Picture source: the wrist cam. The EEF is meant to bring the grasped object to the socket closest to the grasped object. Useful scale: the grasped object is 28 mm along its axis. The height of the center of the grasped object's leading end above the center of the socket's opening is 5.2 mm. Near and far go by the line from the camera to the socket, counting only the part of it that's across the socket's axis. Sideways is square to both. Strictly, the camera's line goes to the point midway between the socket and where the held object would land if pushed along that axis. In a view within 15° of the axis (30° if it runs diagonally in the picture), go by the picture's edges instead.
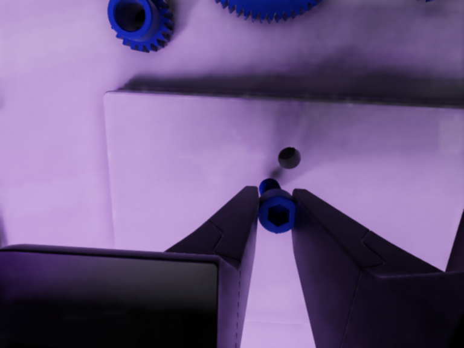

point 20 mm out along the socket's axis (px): [297, 173]
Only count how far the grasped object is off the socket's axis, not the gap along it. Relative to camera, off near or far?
Far
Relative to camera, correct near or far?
Near
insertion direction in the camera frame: [0.03, -0.31, 0.95]
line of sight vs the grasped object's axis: 18°
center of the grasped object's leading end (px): [269, 187]
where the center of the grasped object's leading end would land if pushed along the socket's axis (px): [268, 183]
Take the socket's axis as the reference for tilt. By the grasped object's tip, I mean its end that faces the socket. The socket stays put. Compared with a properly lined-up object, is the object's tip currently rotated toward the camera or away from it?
The tip is rotated 3° away from the camera.
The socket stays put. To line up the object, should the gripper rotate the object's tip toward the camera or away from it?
Rotate the tip 3° toward the camera.
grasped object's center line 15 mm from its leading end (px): [271, 200]
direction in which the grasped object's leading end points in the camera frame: [0.05, -0.26, 0.96]
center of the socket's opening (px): [289, 158]
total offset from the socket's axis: 13.7 mm
